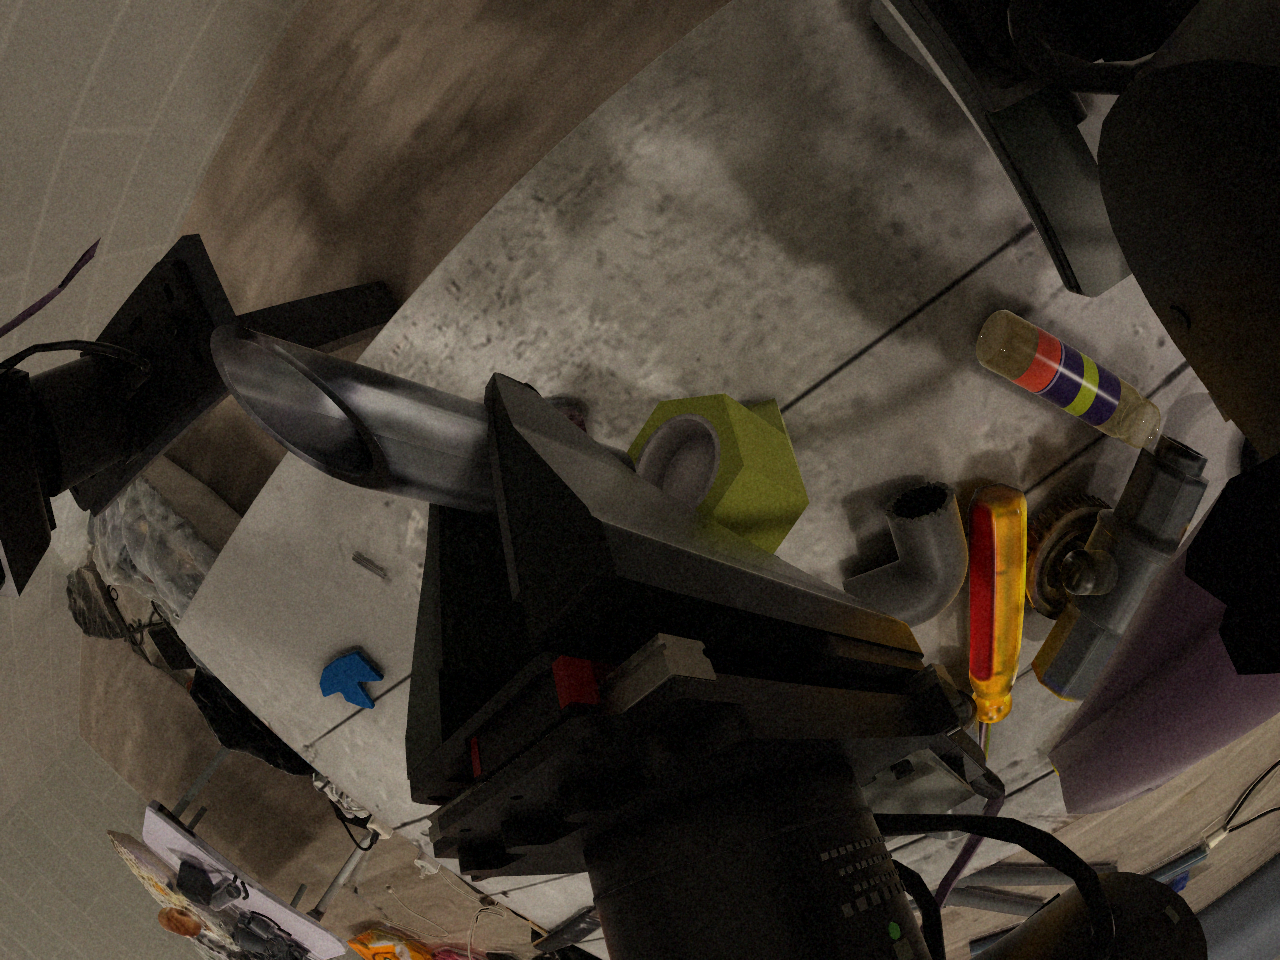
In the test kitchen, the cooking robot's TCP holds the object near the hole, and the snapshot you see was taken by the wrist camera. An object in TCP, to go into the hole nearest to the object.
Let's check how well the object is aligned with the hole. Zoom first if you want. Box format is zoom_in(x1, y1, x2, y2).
zoom_in(290, 200, 830, 740)
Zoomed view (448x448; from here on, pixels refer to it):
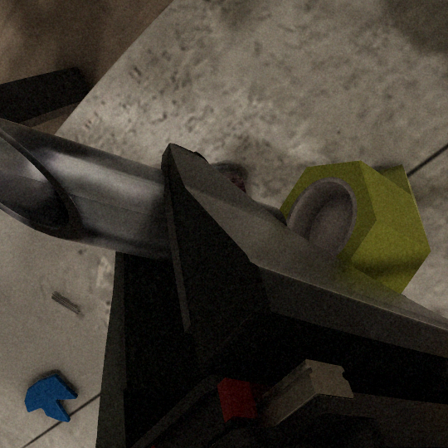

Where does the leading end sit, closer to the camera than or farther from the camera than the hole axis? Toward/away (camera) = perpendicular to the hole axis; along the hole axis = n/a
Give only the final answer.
Farther

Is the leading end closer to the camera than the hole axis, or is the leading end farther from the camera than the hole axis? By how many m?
Farther, 0.0154 m

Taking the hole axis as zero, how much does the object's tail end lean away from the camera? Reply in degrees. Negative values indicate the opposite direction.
-2.0

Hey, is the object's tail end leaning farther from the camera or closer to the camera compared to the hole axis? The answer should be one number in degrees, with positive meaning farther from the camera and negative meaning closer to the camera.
-2.0

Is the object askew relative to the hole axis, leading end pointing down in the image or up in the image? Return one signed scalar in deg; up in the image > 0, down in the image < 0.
5.9

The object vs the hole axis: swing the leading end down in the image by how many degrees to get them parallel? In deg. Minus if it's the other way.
5.9

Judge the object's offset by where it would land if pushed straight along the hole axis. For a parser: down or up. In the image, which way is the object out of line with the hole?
down

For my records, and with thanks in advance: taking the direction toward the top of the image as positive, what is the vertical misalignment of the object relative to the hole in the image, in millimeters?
-14.1 mm
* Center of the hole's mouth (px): [318, 221]
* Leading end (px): [261, 242]
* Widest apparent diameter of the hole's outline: 86 px
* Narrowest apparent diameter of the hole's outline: 59 px
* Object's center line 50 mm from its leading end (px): [131, 207]
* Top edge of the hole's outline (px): [336, 182]
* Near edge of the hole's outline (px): [347, 233]
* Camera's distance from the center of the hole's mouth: 16.7 cm
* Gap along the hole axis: 0.0058 m
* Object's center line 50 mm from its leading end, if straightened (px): [135, 189]
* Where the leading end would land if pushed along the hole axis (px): [273, 247]
